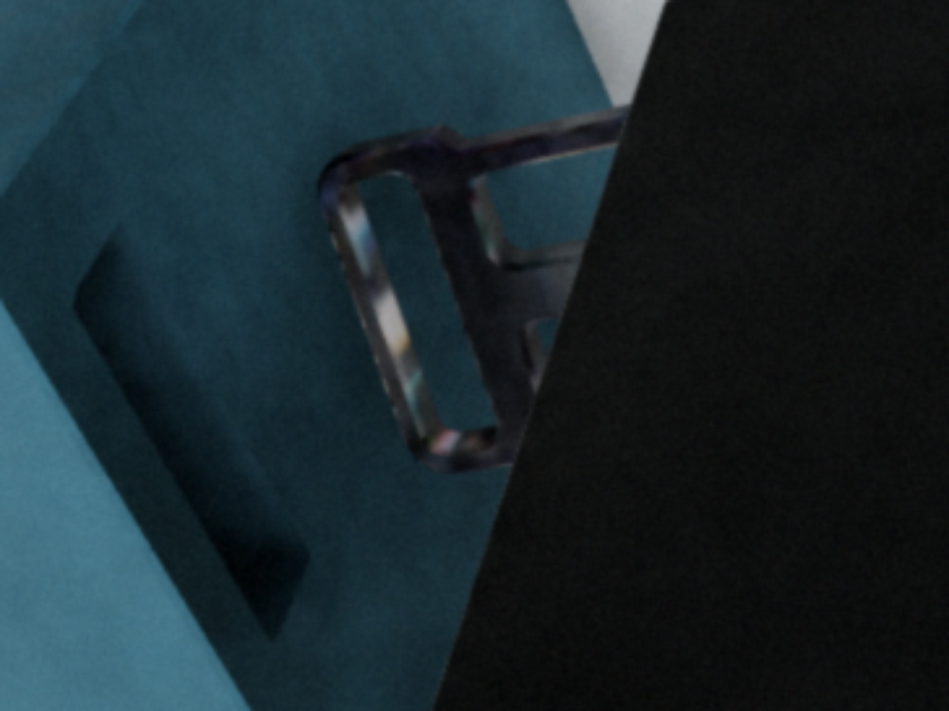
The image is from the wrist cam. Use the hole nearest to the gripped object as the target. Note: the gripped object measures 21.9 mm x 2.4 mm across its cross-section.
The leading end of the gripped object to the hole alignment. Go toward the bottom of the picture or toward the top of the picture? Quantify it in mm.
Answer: 5.0 mm down

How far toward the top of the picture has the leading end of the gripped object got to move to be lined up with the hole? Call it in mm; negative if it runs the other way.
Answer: -5.0

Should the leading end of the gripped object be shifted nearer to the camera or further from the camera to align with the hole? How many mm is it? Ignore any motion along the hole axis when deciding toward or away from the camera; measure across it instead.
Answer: 10.9 mm nearer

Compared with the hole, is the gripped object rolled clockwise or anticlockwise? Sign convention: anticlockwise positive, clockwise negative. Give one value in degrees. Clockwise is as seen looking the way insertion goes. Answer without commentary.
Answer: -14

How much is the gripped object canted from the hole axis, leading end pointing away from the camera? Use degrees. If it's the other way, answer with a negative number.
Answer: 0

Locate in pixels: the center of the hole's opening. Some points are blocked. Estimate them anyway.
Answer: (198, 437)

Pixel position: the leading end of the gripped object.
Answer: (367, 318)

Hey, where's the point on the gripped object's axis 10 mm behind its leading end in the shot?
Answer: (511, 289)

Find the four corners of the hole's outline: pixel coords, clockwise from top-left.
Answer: (120, 219), (311, 555), (274, 647), (68, 301)

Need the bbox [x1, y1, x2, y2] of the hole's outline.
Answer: [68, 219, 311, 647]

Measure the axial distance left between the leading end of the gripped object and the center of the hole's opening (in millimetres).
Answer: 6.1

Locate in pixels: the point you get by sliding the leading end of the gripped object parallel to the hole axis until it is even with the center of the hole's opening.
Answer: (282, 334)

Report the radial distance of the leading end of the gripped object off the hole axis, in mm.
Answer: 12.0
